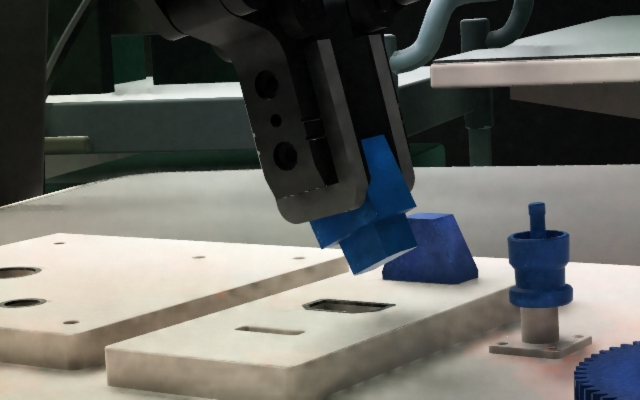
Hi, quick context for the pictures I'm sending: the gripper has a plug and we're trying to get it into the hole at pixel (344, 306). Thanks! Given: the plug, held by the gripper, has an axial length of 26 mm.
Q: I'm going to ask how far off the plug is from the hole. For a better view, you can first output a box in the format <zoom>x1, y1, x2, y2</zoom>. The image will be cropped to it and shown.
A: <zoom>270, 120, 550, 400</zoom>
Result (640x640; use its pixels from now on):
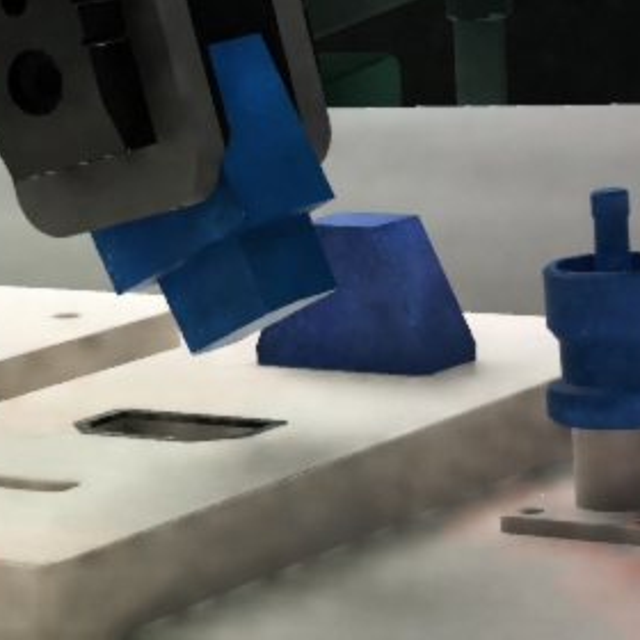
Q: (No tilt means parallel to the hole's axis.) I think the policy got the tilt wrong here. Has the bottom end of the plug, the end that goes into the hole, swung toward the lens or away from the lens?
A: toward
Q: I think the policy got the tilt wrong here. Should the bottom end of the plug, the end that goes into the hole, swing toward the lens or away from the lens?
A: away
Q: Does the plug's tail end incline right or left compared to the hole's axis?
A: Left
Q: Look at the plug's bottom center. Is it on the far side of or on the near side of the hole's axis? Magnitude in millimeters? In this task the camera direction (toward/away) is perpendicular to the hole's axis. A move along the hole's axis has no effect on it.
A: Near side, 9 mm
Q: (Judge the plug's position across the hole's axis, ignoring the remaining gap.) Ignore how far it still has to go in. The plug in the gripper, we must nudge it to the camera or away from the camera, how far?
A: Away from the camera, 9 mm.
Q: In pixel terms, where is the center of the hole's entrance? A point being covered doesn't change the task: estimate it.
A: (170, 426)
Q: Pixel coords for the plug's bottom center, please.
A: (258, 326)
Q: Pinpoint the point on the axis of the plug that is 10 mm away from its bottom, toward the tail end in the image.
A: (217, 233)
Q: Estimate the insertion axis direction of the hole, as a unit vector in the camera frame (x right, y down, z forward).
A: [0.05, 0.99, 0.13]
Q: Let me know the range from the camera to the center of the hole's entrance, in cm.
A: 38.5 cm
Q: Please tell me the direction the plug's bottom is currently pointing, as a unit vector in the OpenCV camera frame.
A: [0.39, 0.91, -0.13]
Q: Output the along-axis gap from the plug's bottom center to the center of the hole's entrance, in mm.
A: 11 mm
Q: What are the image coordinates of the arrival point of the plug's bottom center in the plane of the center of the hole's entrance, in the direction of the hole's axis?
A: (264, 439)
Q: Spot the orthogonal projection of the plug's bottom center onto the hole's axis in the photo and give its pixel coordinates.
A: (164, 315)
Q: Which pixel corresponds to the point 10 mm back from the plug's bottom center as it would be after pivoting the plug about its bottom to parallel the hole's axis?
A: (253, 225)
